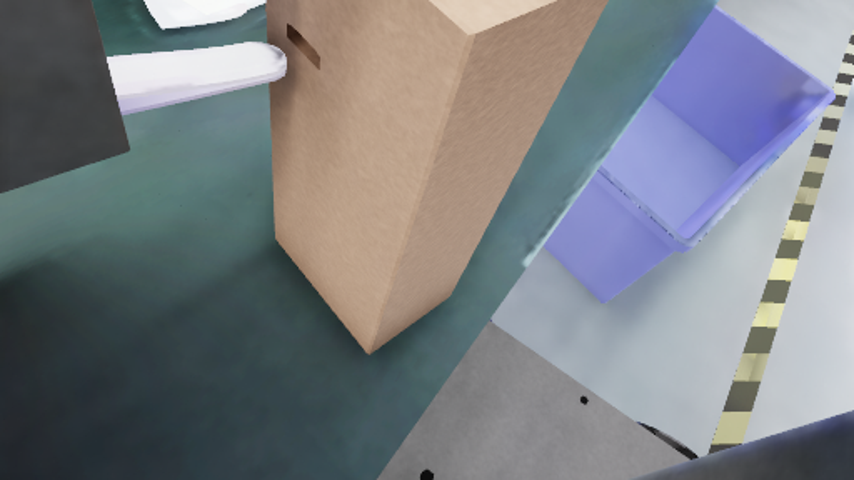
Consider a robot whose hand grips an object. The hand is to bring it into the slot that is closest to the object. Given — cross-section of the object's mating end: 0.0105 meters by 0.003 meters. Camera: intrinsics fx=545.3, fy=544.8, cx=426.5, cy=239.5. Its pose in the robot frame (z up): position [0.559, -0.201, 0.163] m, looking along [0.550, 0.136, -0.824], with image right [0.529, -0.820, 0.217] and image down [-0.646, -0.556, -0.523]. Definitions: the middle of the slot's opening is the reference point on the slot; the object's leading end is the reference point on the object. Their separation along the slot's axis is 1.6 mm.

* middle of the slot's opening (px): (303, 45)
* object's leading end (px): (281, 56)
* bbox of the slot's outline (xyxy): [286, 23, 320, 69]
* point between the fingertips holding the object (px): (20, 108)
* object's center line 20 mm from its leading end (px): (189, 71)
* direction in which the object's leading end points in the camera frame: [0.68, -0.36, 0.64]
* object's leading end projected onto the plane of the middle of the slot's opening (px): (288, 54)
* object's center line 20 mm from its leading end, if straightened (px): (190, 88)
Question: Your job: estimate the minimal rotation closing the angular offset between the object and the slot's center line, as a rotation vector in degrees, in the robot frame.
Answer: [-3, -11, 0]
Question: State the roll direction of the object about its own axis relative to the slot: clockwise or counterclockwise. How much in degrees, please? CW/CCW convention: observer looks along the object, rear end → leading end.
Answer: 2 degrees counterclockwise
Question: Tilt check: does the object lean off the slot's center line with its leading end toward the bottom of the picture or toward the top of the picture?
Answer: down
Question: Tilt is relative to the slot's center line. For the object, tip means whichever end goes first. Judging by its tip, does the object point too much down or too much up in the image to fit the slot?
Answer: down
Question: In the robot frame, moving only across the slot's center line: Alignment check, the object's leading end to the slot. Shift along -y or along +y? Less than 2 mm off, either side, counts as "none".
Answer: -y
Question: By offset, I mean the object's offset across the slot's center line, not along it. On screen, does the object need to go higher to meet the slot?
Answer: Yes
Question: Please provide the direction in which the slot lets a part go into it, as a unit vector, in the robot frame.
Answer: [0.96, -0.28, 0.00]
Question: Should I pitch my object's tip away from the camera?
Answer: No.
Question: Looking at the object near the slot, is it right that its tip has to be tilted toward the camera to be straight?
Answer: Yes
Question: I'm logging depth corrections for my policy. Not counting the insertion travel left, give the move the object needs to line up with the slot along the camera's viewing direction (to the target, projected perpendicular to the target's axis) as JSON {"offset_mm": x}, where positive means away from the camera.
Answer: {"offset_mm": -8}
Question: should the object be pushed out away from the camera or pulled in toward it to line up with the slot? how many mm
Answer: pulled in toward the camera, 8 mm
